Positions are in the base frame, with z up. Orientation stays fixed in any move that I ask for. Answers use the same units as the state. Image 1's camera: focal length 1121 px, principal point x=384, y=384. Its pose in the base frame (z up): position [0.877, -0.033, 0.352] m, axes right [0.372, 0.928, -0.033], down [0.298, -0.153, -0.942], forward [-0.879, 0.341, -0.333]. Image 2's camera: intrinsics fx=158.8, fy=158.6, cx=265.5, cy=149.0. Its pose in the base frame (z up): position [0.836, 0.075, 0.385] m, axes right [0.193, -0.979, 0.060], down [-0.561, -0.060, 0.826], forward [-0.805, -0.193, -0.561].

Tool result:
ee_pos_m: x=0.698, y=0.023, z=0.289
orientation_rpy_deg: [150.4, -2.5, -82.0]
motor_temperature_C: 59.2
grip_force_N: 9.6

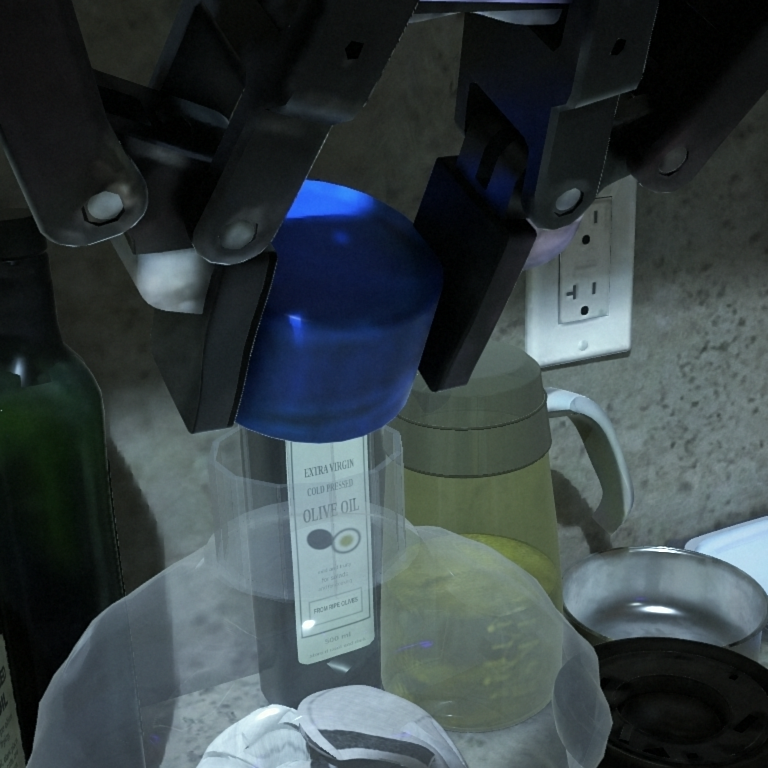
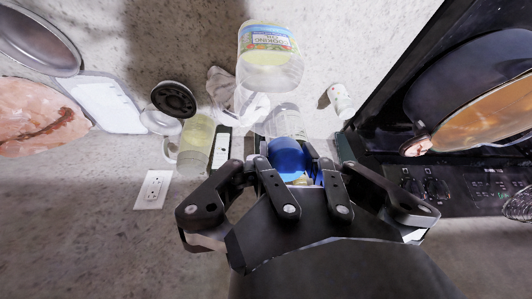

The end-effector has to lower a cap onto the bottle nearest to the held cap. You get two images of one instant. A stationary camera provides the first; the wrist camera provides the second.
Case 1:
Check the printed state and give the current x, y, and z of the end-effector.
x=0.698, y=0.023, z=0.289
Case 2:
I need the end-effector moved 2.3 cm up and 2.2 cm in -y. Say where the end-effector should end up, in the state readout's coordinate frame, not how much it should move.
x=0.698, y=0.001, z=0.312
